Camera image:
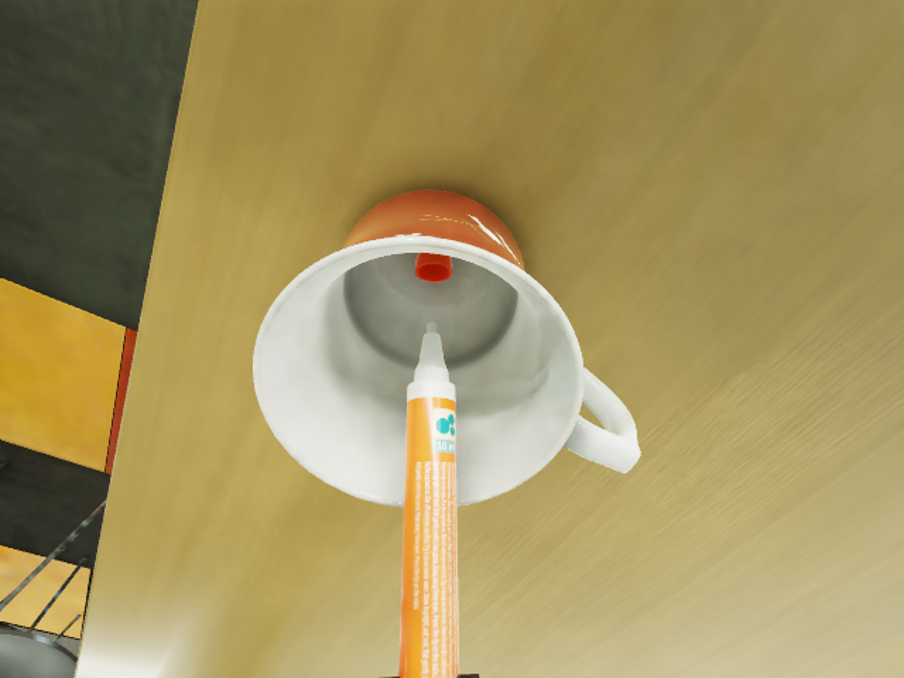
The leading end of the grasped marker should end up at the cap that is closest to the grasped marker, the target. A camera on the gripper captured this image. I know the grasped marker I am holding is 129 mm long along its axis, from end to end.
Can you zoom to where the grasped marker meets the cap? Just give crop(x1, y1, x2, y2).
crop(340, 210, 520, 390)
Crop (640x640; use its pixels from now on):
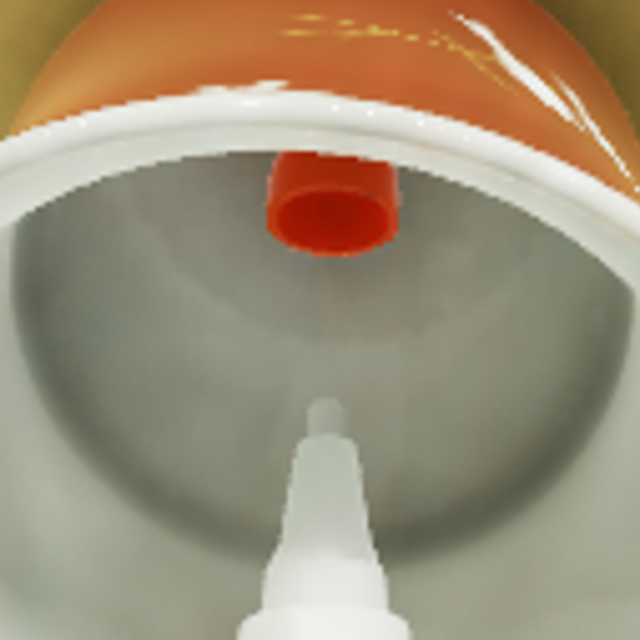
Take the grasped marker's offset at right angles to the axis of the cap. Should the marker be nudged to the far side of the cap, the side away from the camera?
Yes
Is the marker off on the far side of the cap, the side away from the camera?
No
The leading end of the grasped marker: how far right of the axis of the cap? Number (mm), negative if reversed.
-0.3
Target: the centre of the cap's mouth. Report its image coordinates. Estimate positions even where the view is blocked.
(332,221)
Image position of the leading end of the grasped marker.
(326,402)
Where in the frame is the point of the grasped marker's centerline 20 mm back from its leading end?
(325,584)
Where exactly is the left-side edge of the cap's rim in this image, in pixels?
(276,219)
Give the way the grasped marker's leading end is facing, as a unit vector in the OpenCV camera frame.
[-0.01, -0.92, 0.40]
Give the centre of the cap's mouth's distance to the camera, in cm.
15.8 cm
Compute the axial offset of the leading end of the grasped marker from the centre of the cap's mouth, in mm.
23.5 mm
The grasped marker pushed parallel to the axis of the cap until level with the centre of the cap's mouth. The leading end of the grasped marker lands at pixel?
(330,210)
